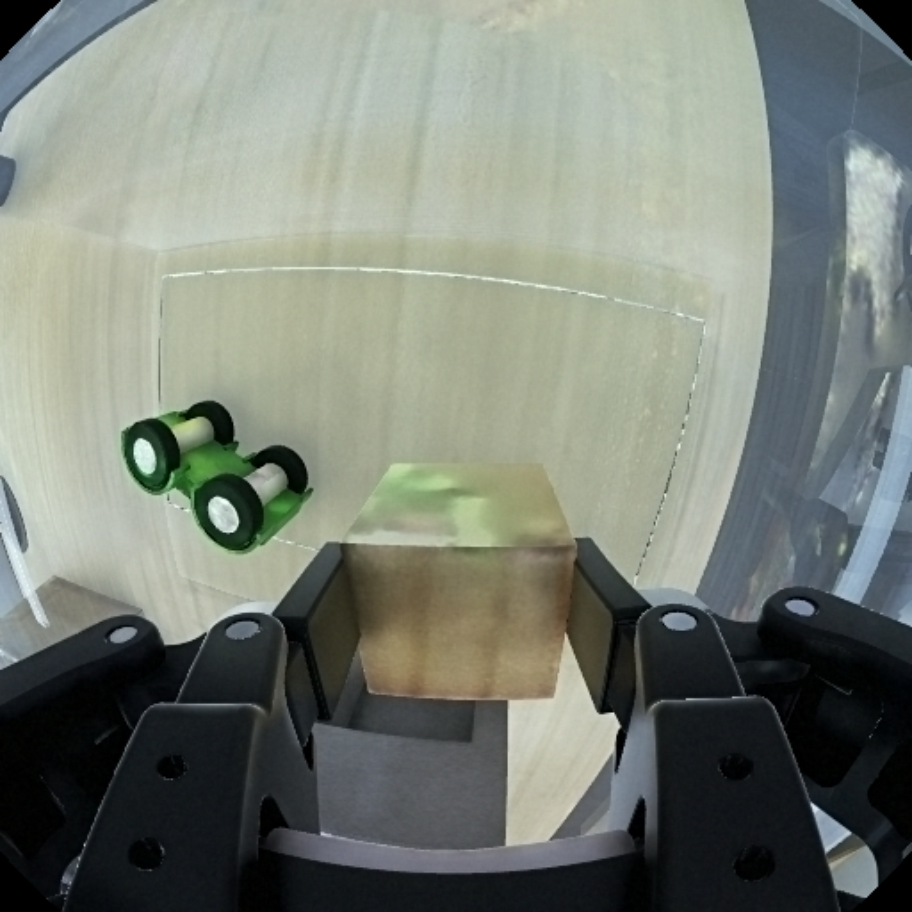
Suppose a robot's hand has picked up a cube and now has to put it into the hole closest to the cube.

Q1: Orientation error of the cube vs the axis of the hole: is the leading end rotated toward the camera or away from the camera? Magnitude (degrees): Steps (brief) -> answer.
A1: If it were straight, the cube would be seen about 49° from end-on
It's seen about 48° from end-on
Its back end leans 49 - 48 = 1° toward the camera, so its leading end points away from the camera
Answer: 1° away
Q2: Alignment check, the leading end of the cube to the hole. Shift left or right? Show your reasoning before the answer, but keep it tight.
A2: Leading end at x=465, y=635, hole at x=405, y=675
Gap along the axis ≈ 23.6 mm
Pushed straight in, it lands at x=465, y=687
Its miss has a component of 58.8 px right
Scale that way ≈ 2.97 px/mm
Offset = 58.8 / 2.97 = 19.8 mm
Answer: Left
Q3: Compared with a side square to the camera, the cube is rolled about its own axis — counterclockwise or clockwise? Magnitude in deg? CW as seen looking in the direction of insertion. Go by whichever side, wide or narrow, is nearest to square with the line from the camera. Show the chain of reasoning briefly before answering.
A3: Across its leading end, its midline runs from x=387, y=632 to x=544, y=635
Square to the camera, that would run from x=386, y=635 to x=543, y=632
So it's rolled about 3° clockwise
Answer: 3° clockwise
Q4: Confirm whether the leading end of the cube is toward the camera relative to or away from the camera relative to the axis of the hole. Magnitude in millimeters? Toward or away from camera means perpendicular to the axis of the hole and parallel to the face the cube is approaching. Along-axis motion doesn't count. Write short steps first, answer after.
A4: Leading end at x=465, y=635, hole at x=405, y=675
Gap along the axis ≈ 23.6 mm
Pushed straight in, it lands at x=465, y=687
Its miss has a component of 14.7 px toward the camera
Scale that way ≈ 2.08 px/mm
Offset = 14.7 / 2.08 = 7.1 mm
Answer: 7.1 mm toward
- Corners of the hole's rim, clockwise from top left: x=359, y=623, x=481, y=632, x=471, y=742, x=313, y=722
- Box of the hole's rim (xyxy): [313, 623, 481, 742]
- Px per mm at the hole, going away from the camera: 2.0
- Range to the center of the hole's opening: 15.0 cm
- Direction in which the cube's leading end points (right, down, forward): [0.02, 0.96, 0.29]
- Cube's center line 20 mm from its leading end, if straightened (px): x=464, y=581
